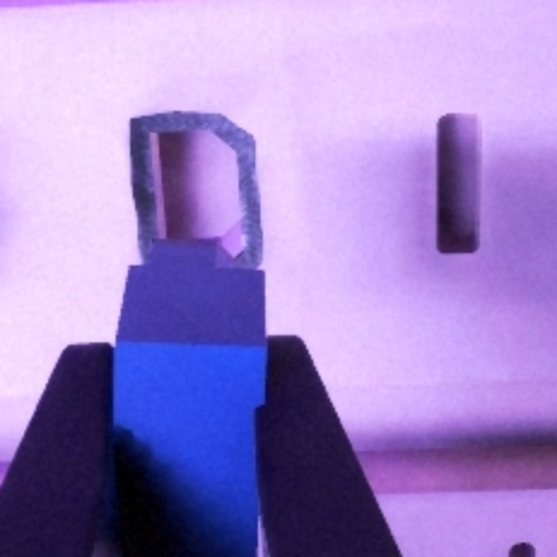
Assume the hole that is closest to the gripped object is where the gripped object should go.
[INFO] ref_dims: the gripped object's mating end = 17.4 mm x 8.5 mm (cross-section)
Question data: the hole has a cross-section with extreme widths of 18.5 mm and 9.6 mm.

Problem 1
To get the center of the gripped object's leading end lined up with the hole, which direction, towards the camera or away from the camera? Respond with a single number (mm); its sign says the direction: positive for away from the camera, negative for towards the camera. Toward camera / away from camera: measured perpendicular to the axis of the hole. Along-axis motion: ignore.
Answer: 4.9
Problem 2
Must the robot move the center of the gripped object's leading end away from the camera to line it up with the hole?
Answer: Yes
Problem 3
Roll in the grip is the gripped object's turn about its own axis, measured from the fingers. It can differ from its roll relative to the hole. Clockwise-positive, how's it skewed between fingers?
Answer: +5°
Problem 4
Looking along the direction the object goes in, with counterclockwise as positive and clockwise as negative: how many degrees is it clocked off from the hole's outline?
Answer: -5°
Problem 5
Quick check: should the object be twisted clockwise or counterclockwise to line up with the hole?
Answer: counterclockwise
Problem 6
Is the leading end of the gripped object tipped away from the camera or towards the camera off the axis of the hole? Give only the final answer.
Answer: Away
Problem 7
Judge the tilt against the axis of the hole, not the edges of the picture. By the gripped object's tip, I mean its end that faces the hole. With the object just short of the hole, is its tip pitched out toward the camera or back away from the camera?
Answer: Back away from the camera
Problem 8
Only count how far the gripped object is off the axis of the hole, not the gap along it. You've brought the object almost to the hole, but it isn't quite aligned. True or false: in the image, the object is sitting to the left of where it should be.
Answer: False
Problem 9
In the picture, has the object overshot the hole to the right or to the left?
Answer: It has overshot to the right.
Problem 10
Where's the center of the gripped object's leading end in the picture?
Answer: [197, 328]
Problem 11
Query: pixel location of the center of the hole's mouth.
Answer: [197, 205]
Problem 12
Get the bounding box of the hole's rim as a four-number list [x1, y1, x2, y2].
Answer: [150, 130, 242, 277]
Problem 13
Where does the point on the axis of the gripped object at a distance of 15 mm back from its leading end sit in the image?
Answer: [191, 403]
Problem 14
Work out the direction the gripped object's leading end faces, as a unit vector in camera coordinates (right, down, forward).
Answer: [0.06, -0.36, 0.93]
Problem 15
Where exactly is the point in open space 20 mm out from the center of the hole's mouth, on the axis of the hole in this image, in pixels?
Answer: [190, 294]
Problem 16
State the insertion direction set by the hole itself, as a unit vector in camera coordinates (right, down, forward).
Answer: [0.07, -0.47, 0.88]
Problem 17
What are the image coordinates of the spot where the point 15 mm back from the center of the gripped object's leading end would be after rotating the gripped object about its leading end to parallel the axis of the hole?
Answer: [190, 421]
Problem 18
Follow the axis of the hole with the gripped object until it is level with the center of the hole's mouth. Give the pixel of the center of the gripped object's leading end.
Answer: [208, 166]
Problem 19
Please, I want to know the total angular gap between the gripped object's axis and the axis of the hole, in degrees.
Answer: 7
